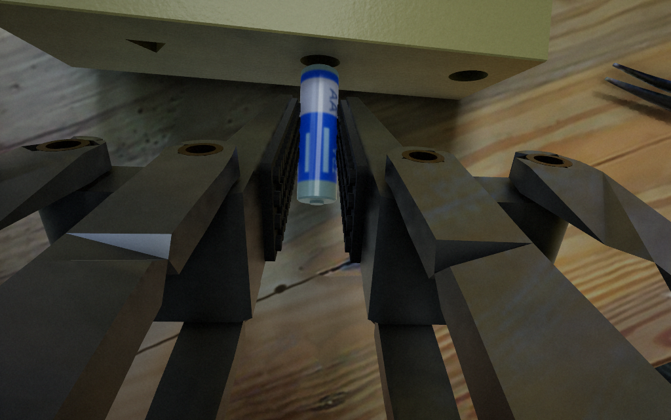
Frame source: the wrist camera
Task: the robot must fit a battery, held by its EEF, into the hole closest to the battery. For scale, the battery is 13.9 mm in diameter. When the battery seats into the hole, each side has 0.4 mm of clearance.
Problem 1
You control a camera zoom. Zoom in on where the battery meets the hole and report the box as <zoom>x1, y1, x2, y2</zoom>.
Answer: <zoom>190, 10, 390, 210</zoom>
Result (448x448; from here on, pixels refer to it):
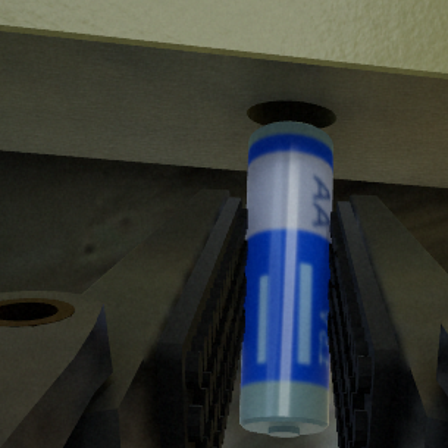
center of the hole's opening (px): (291, 116)
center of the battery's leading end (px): (291, 142)
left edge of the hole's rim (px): (246, 113)
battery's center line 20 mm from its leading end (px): (288, 257)
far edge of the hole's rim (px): (291, 130)
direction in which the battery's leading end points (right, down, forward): [0.02, -0.99, 0.15]
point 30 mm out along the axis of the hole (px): (284, 300)
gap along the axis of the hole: 0.0040 m
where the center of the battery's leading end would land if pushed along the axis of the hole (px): (292, 117)
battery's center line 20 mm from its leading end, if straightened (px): (286, 264)

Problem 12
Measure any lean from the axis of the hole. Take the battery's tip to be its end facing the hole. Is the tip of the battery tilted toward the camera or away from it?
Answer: away

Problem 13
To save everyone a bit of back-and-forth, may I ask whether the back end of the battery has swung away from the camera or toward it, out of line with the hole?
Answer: Toward
